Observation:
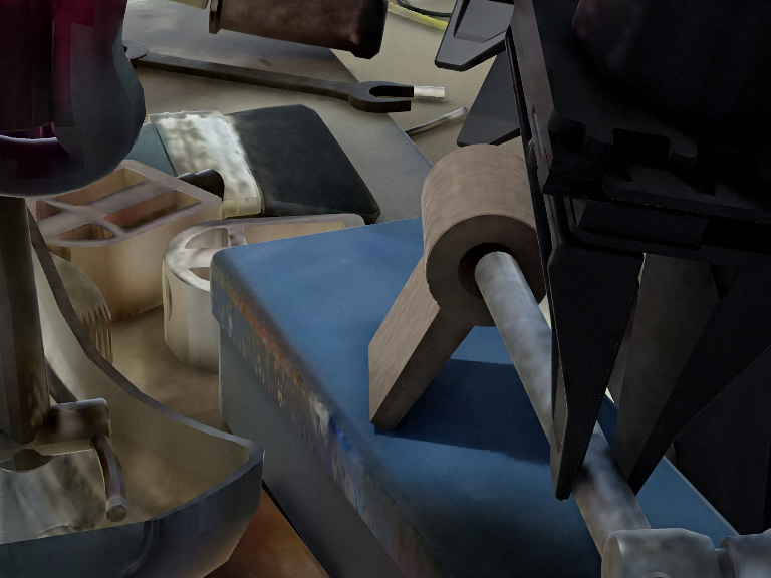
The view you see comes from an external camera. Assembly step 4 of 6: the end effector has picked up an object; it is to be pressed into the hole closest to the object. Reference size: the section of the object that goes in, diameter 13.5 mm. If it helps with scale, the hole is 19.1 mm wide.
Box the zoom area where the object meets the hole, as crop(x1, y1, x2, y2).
crop(420, 170, 590, 340)
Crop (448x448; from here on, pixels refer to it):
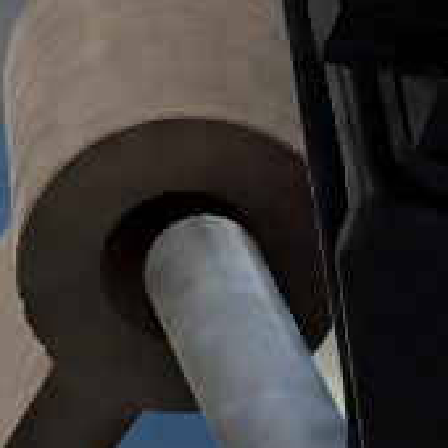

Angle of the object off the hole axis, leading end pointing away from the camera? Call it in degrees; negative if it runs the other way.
5

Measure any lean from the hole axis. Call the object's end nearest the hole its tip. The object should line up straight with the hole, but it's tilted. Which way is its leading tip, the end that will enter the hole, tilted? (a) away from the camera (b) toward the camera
a

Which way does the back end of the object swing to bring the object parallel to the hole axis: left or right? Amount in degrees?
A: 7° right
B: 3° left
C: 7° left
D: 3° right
C

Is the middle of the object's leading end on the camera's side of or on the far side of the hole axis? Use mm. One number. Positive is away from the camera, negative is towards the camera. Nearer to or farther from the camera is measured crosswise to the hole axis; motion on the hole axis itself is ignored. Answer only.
-1.9

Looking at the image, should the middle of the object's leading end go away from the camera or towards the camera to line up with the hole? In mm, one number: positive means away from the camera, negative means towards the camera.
1.9

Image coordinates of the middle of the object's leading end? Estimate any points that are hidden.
(201, 268)

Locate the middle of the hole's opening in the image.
(183, 266)

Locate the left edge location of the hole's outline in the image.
(99, 276)

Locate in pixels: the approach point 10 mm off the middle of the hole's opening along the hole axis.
(187, 305)

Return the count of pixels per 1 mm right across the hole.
8.7

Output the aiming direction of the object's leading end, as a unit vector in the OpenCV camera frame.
[-0.13, -0.35, 0.93]

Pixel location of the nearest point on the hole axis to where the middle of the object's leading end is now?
(185, 285)

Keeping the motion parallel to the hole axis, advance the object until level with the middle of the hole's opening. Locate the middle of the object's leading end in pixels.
(198, 249)
